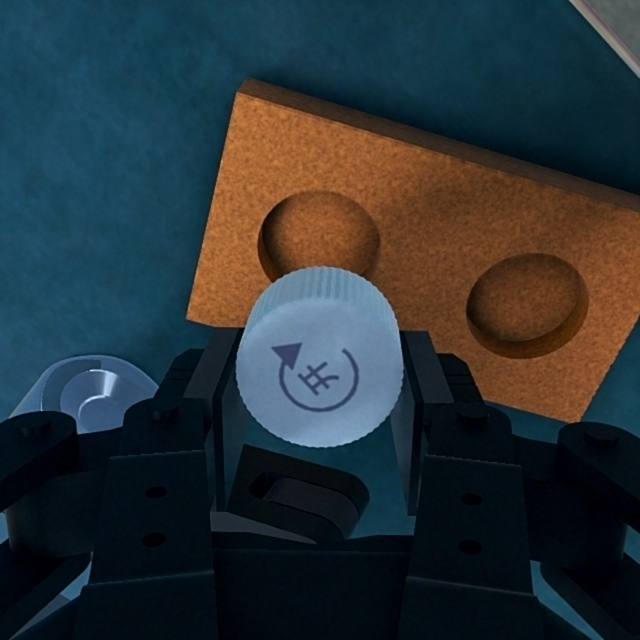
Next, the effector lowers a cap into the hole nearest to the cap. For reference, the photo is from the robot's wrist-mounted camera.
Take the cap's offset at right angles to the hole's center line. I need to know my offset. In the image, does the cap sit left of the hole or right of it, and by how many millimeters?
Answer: Right of it, 3.4 mm
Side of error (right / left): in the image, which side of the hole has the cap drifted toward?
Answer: Right
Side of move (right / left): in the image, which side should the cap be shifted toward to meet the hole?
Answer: Left
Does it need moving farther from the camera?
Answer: Yes.
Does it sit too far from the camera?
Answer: No.
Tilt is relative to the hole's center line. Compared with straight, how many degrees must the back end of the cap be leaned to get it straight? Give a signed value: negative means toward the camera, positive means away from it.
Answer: +9°
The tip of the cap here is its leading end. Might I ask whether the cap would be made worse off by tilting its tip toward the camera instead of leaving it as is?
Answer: No
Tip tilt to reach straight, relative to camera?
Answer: 9° toward the camera.
